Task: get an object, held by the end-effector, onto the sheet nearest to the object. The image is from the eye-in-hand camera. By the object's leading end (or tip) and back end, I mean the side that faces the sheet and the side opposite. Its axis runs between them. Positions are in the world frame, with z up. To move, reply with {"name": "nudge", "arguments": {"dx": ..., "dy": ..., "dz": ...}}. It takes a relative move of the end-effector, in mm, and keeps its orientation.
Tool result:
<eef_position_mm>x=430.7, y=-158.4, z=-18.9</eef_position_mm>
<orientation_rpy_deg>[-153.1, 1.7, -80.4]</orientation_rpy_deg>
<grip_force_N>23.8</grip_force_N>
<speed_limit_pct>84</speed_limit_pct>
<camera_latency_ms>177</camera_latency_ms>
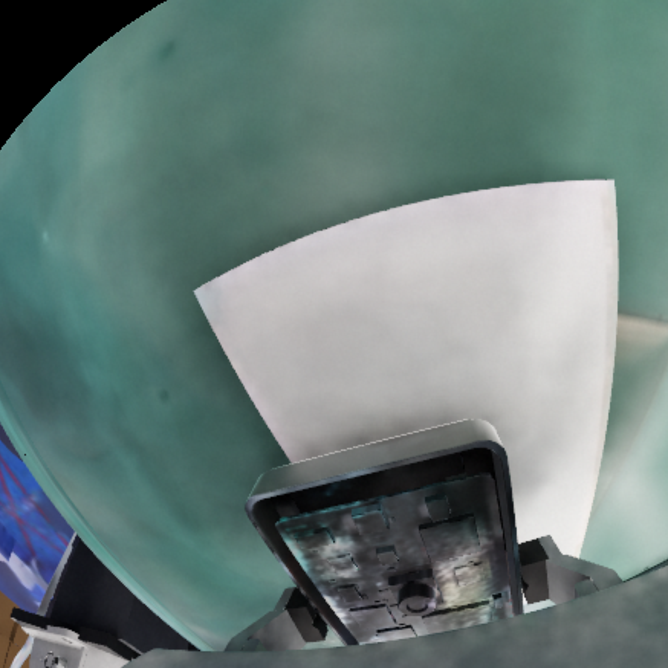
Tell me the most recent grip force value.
23.8 N
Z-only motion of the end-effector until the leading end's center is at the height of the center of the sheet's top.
{"name": "nudge", "arguments": {"dx": 0.0, "dy": 0.0, "dz": -22.3}}
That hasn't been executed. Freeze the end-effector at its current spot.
{"name": "nudge", "arguments": {"dx": 0.0, "dy": 0.0, "dz": 0.0}}
